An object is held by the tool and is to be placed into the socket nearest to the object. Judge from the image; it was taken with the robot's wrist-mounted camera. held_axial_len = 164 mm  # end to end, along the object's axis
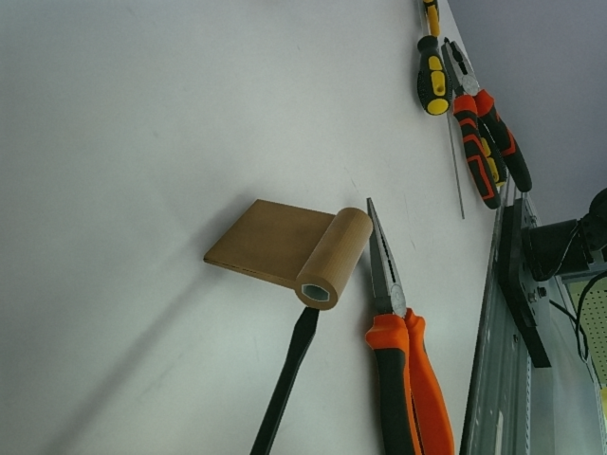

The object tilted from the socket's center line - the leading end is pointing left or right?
left

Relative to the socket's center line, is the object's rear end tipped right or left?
right

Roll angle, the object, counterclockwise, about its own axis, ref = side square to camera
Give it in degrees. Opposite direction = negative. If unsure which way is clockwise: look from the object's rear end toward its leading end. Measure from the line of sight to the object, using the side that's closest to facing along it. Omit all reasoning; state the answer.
12

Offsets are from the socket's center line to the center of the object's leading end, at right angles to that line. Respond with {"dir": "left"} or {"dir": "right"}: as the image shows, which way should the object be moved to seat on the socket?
{"dir": "left"}

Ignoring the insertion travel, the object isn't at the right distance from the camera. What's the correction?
Bring it closer to the camera.

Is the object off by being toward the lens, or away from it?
Away from the lens, 1.6 mm.
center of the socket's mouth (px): (315, 292)
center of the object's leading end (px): (312, 308)
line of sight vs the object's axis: 50°
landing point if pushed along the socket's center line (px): (318, 298)
